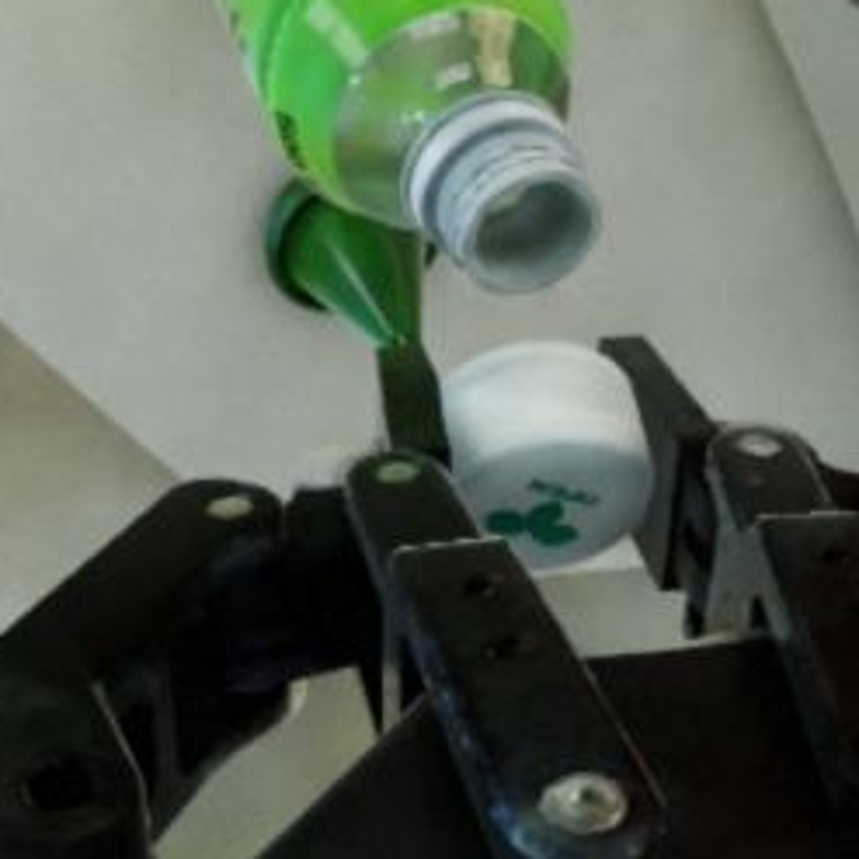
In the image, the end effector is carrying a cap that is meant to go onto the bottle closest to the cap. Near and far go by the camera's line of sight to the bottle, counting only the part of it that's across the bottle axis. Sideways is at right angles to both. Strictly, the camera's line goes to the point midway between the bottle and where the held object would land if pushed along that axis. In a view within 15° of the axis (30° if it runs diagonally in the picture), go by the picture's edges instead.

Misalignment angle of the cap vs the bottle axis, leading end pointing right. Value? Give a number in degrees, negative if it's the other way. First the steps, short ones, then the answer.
Leading end at (527, 413)
10 mm back along its center line: (538, 469)
If it were straight, that would be at (554, 464)
The difference has a component of 16.3 px left
At about 7.54 px/mm, that's 16.3 / 7.54 = 2.2 mm
Its back end leans asin(2.2 / 10) = 13° that way, so its leading end points right
So: 13
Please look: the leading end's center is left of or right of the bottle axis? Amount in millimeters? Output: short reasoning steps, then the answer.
Leading end at (527, 413), bottle at (533, 236)
Gap along the axis ≈ 37.0 mm
Pushed straight on, it lands at (441, 256)
Its miss has a component of 89.3 px left
Scale that way ≈ 6.13 px/mm
Offset = 89.3 / 6.13 = 14.6 mm
So: left, 14.6 mm
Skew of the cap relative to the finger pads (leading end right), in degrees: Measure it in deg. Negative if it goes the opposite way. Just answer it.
0
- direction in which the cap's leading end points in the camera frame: [0.01, -0.64, 0.76]
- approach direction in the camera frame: [-0.20, -0.58, 0.79]
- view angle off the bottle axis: 44°
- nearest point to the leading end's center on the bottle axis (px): (631, 386)
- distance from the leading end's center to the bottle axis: 16.2 mm
